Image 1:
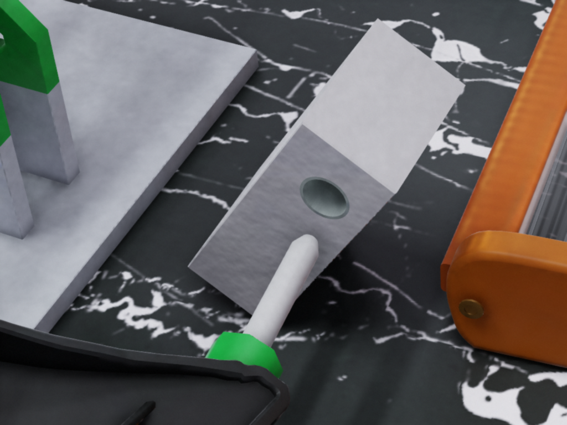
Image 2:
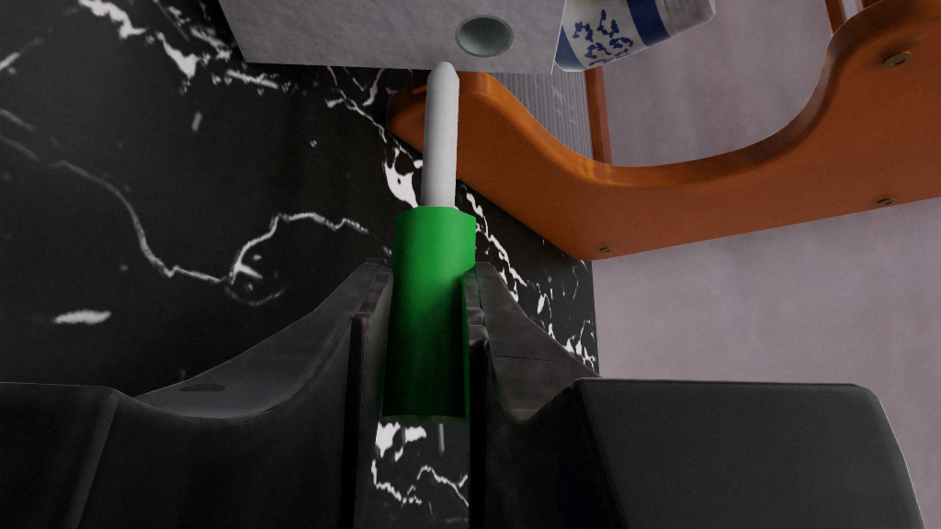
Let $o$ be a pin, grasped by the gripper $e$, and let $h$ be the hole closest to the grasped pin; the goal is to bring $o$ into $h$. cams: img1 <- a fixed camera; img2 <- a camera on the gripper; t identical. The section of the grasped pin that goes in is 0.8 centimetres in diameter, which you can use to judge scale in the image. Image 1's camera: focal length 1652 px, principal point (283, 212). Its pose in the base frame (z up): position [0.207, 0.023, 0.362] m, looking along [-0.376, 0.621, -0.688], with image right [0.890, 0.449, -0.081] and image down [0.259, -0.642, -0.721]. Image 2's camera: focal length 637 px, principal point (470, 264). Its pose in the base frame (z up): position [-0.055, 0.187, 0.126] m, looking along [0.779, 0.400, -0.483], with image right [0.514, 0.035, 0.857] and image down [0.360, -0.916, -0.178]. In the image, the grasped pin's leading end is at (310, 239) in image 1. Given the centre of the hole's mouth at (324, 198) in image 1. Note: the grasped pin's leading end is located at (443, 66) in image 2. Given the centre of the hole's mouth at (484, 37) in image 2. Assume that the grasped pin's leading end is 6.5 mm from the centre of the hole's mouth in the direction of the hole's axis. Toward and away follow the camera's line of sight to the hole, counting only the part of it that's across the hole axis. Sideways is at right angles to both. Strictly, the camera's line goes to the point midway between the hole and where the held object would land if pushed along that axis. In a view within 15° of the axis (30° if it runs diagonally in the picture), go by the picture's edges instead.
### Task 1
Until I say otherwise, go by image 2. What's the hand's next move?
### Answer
Swing the pin's rear end 5° to the near side, pivoting on its leading end. Move the pin 9.7 mm right and 4.2 mm to the near side. Then guide it straight in.
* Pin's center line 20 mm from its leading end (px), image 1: (281, 292)
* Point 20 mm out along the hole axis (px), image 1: (291, 247)
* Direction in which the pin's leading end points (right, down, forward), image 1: [0.38, -0.68, 0.62]
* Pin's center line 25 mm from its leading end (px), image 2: (439, 154)
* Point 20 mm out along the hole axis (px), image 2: (481, 101)
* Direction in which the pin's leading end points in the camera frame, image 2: [0.03, -0.95, 0.33]
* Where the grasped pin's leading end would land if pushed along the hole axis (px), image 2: (445, 46)
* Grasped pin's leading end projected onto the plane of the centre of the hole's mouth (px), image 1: (320, 224)
